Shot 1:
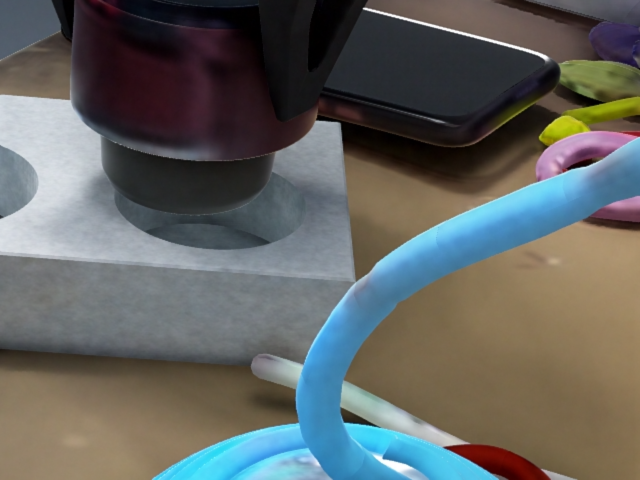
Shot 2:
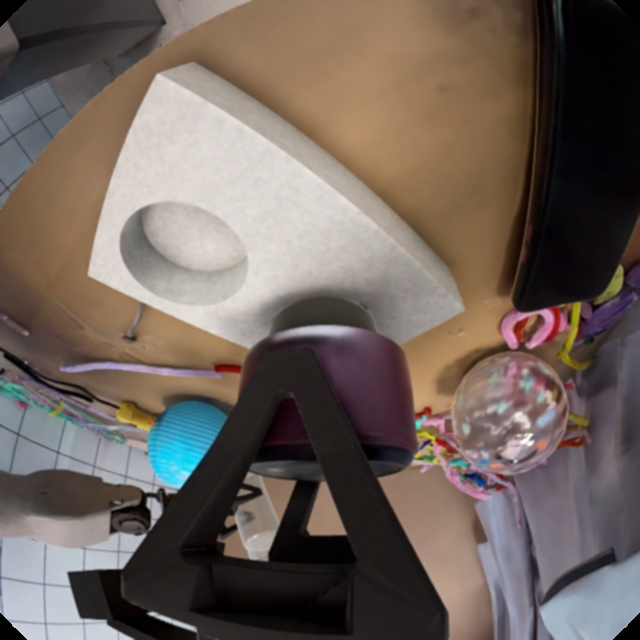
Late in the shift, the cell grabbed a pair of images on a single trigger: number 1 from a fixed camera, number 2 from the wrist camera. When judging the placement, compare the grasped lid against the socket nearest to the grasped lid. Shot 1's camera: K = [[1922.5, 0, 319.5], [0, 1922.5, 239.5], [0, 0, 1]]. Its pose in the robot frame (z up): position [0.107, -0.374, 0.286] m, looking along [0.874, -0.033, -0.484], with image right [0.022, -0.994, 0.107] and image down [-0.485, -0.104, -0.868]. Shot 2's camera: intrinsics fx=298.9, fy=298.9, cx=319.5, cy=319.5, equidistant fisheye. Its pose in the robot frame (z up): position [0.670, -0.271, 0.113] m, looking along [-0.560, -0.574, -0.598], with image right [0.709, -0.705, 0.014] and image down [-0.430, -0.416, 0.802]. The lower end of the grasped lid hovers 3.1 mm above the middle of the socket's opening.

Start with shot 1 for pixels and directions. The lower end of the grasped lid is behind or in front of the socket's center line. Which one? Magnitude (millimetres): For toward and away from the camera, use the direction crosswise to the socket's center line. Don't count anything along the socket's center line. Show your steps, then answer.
Shot 1: leading end at (185, 177), socket at (210, 200)
Shot 2: leading end at (323, 327), socket at (324, 333)
Let g be the gap along the axis, d the offset away from shot 1's camera, and s the offset to the right in shot 1
s ≈ -7.6 mm
In shot 1 it looks 6.0 mm out along the axis: 0.88 g + 0.47 d = 6.0
In shot 2 it looks -3.1 mm out along the axis: 0.83 g - 0.4 d + 0.39 s = -3.1
Solving: g = 3.1 mm, d = 6.9 mm
Final answer: 6.9 mm behind
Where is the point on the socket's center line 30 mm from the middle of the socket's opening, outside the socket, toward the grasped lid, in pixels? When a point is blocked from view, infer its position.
(219, 104)
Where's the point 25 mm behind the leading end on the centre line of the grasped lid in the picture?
(191, 98)
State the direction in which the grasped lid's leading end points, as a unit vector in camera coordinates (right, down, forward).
[-0.10, 0.86, 0.50]
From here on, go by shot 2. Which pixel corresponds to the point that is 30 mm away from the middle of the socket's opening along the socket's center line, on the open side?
(325, 390)
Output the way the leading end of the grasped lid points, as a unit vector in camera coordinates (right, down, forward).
[0.00, -0.80, 0.59]
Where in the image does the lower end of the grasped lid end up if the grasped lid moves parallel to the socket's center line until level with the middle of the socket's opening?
(322, 321)
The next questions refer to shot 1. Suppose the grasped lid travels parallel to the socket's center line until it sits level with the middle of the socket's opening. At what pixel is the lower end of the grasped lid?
(185, 187)
